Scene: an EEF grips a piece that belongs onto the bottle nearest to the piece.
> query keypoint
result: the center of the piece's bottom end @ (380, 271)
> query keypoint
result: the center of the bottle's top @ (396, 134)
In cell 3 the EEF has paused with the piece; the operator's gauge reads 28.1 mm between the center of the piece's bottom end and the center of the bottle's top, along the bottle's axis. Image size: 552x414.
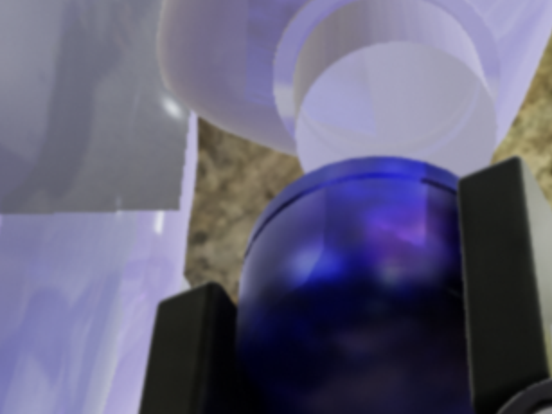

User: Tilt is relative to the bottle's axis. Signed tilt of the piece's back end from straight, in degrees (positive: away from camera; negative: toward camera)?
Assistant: +4.5°
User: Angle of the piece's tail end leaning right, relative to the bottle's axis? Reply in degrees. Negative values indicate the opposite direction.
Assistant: -4.0
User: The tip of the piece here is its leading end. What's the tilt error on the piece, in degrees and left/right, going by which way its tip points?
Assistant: 4.0° right
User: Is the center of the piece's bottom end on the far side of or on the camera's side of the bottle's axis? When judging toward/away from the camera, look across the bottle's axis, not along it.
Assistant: far side
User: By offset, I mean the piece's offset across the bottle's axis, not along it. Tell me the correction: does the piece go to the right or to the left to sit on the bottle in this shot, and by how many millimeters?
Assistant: To the right, 4.3 millimeters
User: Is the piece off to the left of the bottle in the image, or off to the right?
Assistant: It's off to the left.
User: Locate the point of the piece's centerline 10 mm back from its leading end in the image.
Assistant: (380, 328)
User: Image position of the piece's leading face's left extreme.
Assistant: (244, 284)
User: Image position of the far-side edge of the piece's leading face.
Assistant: (396, 378)
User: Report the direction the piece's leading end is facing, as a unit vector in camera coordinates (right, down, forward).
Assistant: [0.02, -0.45, 0.89]
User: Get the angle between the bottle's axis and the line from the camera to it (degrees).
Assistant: 27.0
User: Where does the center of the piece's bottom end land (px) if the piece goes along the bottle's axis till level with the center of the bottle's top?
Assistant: (366, 155)
